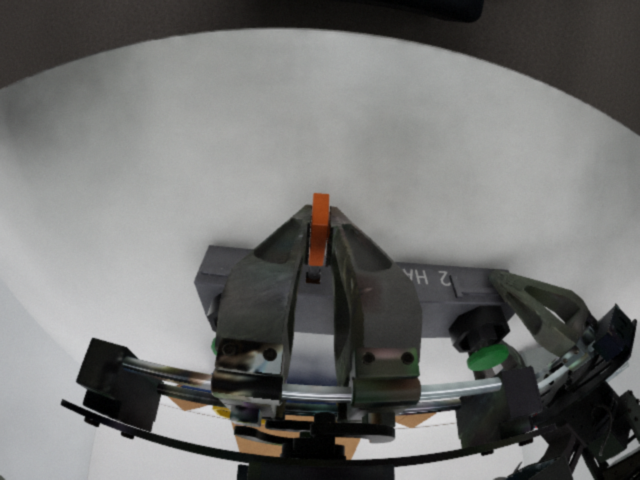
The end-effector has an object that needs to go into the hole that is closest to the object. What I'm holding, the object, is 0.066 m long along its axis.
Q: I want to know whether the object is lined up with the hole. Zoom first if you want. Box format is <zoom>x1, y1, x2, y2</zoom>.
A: <zoom>250, 210, 350, 310</zoom>
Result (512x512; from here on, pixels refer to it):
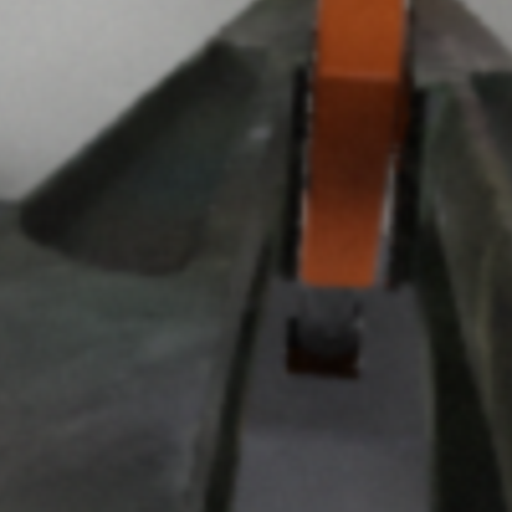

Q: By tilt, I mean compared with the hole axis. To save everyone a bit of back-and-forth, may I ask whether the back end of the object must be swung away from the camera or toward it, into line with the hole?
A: Away

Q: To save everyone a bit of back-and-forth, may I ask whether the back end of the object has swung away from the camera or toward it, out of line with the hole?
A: Toward

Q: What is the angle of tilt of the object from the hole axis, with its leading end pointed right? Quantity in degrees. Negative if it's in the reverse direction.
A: 0

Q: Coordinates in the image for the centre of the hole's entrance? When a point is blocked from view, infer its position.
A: (323,348)

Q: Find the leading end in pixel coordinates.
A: (328,331)

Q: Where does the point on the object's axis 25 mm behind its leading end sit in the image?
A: (338,227)

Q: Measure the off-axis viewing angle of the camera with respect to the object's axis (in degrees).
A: 28

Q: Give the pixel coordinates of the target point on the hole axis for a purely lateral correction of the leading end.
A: (324,341)

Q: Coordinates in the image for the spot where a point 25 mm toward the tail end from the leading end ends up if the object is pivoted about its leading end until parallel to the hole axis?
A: (344,185)

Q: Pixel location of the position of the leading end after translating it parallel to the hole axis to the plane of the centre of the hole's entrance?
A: (327,338)
